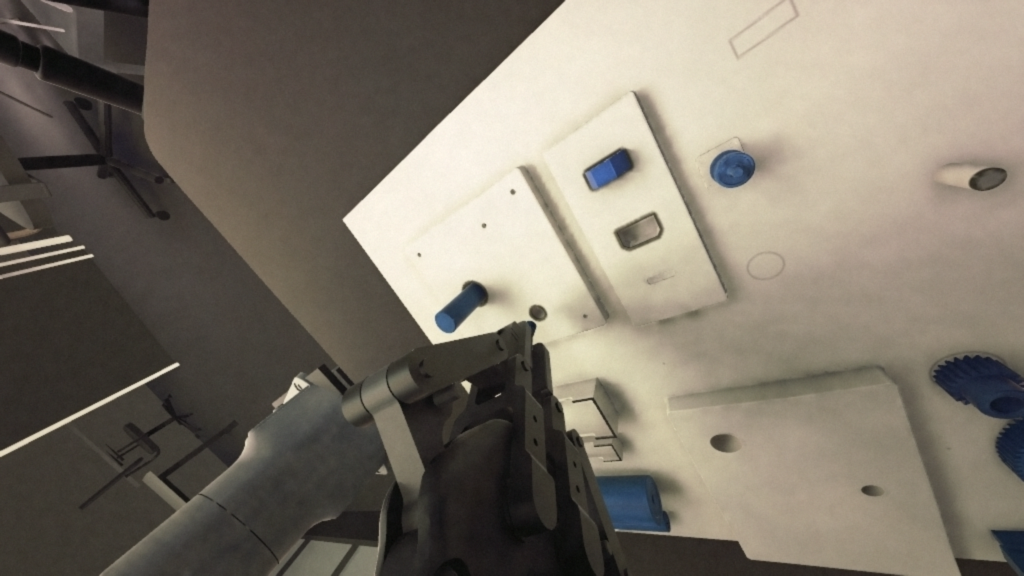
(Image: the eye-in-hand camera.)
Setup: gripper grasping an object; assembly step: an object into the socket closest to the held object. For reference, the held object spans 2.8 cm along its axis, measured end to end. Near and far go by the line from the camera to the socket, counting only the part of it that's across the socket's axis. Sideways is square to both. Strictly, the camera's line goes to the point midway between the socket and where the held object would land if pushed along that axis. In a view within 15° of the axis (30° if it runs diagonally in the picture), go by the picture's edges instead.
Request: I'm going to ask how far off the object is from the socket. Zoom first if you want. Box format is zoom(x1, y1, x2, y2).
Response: zoom(480, 270, 580, 370)
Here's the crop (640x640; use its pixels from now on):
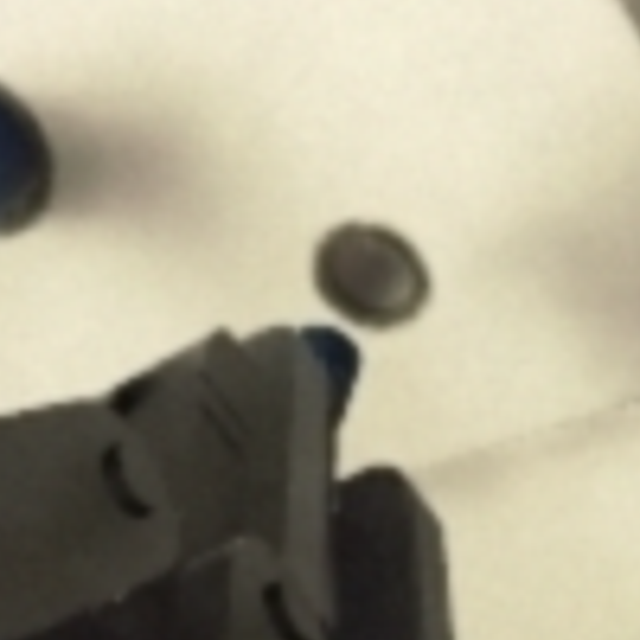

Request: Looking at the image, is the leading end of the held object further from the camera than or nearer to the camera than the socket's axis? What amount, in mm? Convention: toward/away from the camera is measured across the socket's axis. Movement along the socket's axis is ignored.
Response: Nearer, 2 mm

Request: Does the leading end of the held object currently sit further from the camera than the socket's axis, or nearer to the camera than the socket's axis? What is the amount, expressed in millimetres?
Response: Nearer, 2 mm

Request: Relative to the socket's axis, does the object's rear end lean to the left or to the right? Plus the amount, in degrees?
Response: Unclear from this view: somewhere between 1.0 degrees right and 35.0 degrees right. I'd look again from closer, or from another side.
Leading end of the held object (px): (324, 354)
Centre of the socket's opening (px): (370, 276)
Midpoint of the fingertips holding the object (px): (268, 509)
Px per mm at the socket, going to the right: 9.3
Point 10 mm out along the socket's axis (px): (342, 325)
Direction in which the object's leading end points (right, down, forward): [0.27, -0.47, 0.84]
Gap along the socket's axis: 18 mm
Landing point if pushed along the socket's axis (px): (376, 265)
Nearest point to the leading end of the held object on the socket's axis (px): (318, 366)
